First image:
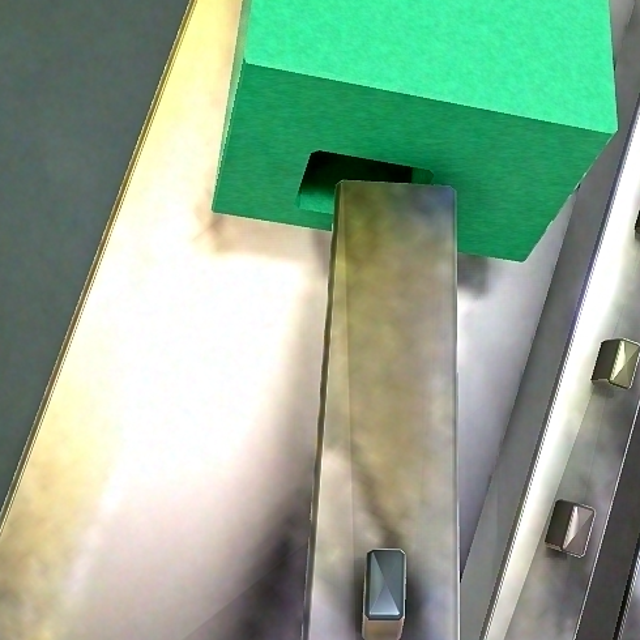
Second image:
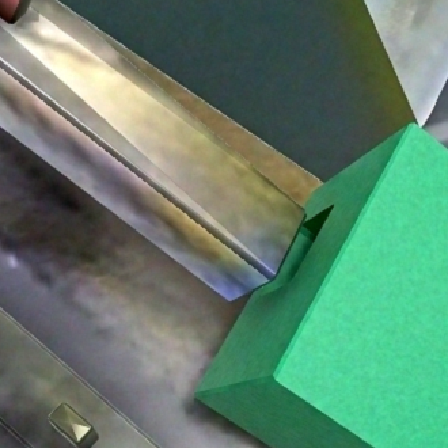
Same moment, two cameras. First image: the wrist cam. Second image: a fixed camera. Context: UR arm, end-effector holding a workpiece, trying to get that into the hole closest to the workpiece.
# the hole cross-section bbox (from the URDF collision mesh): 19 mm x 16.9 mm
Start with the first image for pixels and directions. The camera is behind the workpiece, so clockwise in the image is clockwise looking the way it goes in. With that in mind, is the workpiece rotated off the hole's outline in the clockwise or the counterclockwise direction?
It's rotated off in the counterclockwise direction.
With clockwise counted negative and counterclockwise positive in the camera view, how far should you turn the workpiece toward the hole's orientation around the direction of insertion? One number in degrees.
-11°
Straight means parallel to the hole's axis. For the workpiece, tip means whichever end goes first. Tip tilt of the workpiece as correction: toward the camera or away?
As correction, the tip should be tilted 6° toward the camera.
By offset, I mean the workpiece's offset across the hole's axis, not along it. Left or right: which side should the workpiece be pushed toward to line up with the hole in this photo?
left
